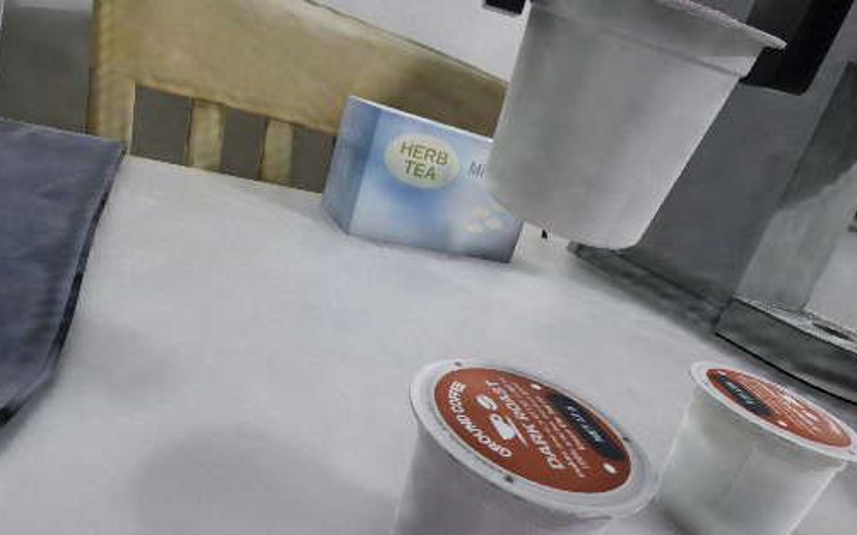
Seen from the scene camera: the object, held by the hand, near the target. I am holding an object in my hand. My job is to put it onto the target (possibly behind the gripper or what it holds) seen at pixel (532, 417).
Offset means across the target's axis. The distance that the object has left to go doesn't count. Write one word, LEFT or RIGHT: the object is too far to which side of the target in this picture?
LEFT

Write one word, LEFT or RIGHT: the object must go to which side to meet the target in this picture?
RIGHT

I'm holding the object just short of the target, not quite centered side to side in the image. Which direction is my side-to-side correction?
Rightward.

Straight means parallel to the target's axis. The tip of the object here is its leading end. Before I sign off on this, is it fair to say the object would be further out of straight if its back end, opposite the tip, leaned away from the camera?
No

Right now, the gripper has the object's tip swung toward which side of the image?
Left

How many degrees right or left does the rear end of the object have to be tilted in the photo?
3° left.

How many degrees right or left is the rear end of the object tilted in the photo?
3° right.

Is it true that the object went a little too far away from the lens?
Yes

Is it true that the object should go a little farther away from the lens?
No

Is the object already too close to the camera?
No
